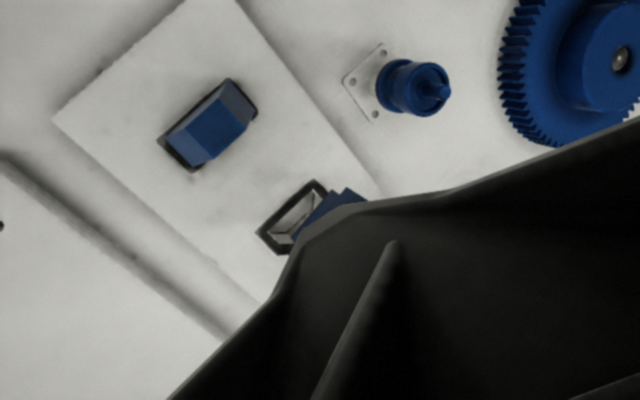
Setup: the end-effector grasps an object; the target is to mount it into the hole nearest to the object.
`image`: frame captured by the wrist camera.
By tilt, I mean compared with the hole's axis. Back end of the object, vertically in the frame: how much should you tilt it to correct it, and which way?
4.4°, down

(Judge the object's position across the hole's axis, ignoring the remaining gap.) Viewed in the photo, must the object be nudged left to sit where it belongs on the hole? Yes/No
Yes

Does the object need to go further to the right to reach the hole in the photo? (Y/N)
N

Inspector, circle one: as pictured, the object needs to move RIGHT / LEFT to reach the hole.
Left

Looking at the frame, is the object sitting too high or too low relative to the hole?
Too high

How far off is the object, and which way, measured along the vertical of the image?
4.2 mm toward the top

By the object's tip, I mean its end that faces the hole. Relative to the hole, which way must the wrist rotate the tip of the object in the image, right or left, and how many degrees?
Left, 5.2 degrees
